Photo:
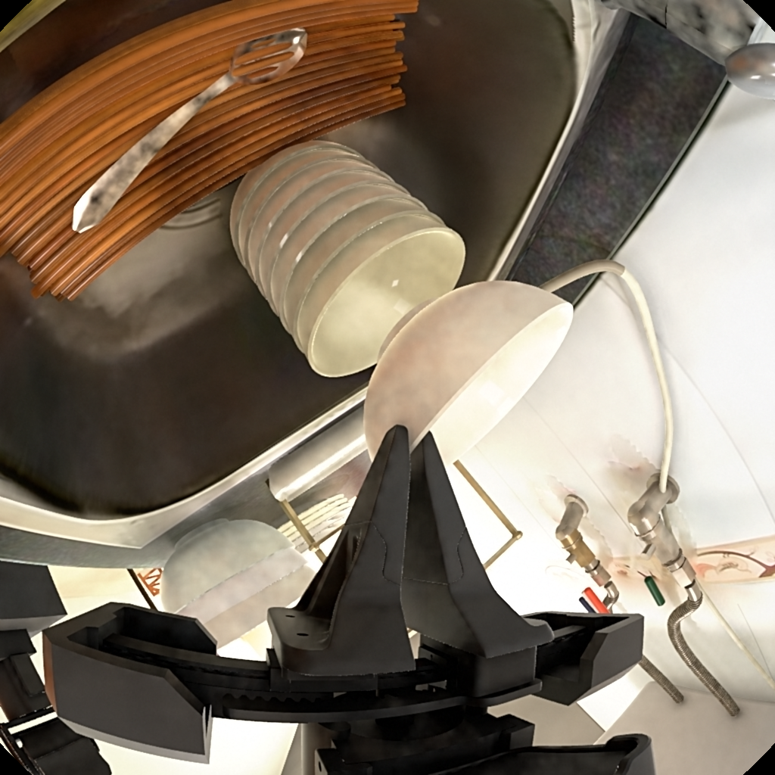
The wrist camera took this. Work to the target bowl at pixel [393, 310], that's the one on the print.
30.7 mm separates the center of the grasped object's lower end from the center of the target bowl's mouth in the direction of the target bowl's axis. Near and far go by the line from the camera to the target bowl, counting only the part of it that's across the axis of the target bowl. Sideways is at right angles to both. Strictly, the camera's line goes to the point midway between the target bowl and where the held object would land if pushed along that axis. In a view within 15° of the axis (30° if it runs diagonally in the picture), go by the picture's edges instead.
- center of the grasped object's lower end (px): [416, 337]
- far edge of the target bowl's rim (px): [415, 333]
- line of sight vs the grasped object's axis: 65 degrees
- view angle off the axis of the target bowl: 65 degrees
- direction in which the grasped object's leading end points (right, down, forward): [-0.63, -0.67, 0.39]
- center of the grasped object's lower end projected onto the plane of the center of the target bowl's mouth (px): [378, 297]

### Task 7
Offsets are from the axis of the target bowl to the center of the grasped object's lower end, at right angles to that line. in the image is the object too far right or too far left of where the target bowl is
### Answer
too far left

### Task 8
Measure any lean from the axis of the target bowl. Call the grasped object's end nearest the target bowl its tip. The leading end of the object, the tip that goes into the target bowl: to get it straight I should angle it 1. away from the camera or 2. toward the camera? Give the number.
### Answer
2

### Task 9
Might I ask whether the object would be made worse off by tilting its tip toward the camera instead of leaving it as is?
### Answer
No

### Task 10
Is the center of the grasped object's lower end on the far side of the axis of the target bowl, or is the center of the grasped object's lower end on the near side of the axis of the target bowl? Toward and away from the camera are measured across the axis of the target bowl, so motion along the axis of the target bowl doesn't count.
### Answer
near side

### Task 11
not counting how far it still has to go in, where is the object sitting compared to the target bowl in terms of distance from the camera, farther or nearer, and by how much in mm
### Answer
nearer, 23.7 mm

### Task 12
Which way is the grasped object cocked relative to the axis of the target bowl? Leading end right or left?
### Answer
left

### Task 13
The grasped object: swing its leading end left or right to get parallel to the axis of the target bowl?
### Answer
right
